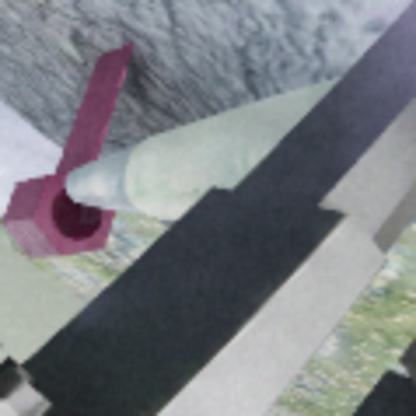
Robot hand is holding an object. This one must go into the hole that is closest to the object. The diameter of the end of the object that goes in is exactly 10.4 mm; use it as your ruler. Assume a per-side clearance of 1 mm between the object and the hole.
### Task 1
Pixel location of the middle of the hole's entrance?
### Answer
[77, 212]

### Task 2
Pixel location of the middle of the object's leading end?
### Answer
[81, 185]

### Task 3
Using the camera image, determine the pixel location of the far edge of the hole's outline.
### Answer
[101, 208]

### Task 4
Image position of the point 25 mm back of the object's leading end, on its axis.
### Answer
[138, 181]

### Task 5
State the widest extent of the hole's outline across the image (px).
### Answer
55 px

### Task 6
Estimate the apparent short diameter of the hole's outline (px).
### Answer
50 px

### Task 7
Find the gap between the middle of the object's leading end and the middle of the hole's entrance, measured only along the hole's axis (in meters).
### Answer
0.001 m

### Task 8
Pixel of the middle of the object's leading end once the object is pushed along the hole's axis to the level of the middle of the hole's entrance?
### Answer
[79, 185]

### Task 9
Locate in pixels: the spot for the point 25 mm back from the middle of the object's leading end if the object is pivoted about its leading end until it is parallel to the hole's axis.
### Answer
[135, 174]

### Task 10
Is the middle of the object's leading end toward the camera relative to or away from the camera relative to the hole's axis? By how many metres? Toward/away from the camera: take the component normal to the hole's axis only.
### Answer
Away, 0.002 m

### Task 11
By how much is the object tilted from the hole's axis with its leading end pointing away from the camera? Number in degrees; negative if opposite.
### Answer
0

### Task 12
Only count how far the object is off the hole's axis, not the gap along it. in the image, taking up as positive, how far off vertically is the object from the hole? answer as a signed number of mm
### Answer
+6 mm

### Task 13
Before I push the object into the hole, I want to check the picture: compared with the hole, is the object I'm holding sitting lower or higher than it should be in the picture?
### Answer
higher
